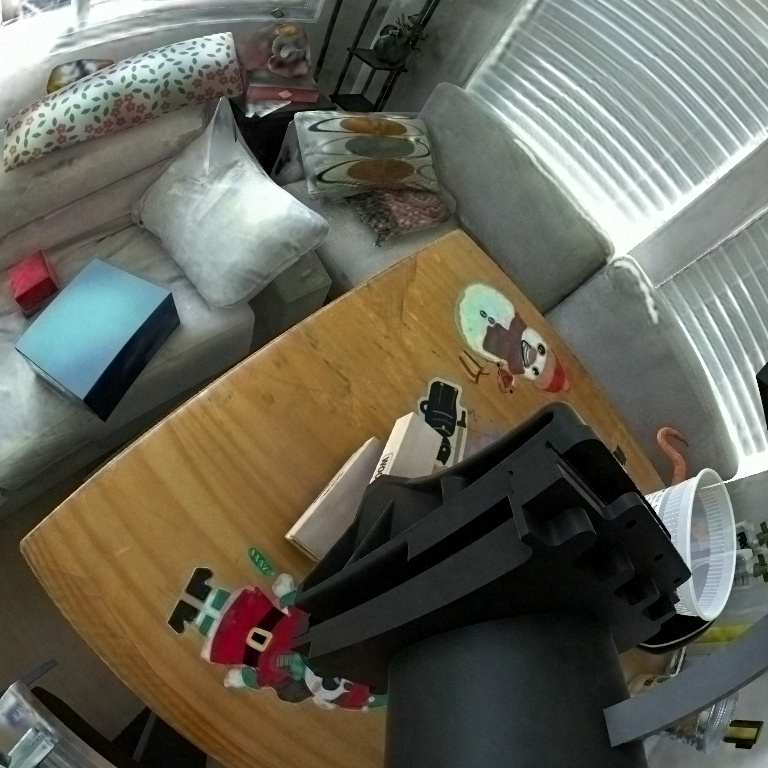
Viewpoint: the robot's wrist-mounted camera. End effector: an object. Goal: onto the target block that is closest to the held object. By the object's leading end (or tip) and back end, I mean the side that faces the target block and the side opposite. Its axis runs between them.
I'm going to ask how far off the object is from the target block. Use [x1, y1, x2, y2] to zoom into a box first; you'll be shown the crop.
[250, 420, 500, 670]
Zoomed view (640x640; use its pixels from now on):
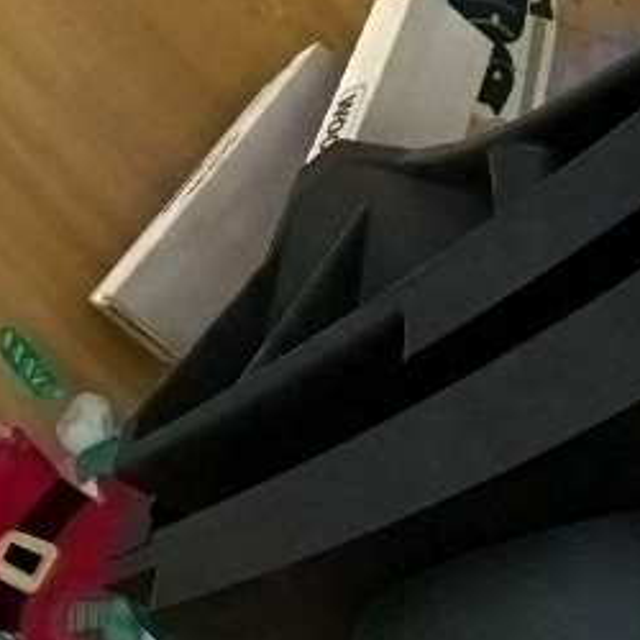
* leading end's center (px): (359, 169)
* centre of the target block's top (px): (261, 199)
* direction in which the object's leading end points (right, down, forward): [-0.60, 0.38, 0.71]
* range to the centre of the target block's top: 21.3 cm
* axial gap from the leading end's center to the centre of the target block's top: 21 mm
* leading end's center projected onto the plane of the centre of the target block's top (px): (324, 180)
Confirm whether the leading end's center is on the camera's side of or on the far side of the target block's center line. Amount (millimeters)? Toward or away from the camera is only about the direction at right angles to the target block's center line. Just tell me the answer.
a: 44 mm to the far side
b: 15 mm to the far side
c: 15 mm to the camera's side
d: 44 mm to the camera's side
b
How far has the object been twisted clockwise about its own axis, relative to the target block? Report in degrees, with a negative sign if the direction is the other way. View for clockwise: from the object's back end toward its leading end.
-10
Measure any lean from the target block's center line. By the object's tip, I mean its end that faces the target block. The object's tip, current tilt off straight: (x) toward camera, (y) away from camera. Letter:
x
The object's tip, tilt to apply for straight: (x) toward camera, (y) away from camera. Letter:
y
